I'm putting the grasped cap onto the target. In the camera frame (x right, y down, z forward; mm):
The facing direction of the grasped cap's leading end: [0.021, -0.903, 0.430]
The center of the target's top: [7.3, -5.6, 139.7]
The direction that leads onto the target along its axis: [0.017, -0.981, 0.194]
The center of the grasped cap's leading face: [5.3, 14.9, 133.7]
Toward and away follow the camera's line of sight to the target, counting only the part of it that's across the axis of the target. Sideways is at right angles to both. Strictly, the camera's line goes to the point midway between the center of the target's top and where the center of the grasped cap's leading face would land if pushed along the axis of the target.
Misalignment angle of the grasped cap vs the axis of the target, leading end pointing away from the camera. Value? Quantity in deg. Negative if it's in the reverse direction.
14

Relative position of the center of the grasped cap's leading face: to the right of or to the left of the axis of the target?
left

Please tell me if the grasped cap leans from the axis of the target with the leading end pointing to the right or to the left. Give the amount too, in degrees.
0°

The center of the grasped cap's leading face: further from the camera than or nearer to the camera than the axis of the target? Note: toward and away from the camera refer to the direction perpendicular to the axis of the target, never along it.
nearer
